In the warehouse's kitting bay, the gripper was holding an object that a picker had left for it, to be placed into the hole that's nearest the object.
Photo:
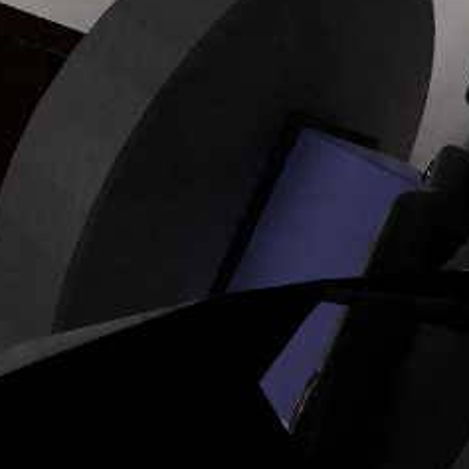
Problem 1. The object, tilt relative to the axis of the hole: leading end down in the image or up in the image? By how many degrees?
Up, 1.0°
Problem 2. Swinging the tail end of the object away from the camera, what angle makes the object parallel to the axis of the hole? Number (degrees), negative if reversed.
+1.3
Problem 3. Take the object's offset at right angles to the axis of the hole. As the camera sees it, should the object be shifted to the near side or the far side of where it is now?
the near side
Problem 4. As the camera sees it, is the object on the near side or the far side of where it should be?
the far side
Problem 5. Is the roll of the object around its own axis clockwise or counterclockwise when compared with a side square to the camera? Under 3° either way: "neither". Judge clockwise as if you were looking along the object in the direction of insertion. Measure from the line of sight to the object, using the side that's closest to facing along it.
Counterclockwise
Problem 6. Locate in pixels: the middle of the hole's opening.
(296, 228)
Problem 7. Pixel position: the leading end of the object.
(305, 239)
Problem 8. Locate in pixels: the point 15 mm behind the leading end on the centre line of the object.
(350, 267)
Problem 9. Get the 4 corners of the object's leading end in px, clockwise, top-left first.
(301, 125), (388, 154), (308, 315), (196, 350)
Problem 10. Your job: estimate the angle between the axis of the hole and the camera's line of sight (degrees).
67.6°
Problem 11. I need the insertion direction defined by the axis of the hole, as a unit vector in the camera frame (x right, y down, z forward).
[-0.78, -0.43, 0.46]
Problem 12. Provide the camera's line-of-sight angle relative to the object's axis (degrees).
67.6°
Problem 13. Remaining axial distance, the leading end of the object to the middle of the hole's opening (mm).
2.2 mm
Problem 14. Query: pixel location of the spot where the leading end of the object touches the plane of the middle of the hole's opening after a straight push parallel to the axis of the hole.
(299, 235)
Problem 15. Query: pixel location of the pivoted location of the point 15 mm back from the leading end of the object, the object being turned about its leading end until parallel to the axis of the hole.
(351, 266)
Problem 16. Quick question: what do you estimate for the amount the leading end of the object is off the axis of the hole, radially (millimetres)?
4.2 mm
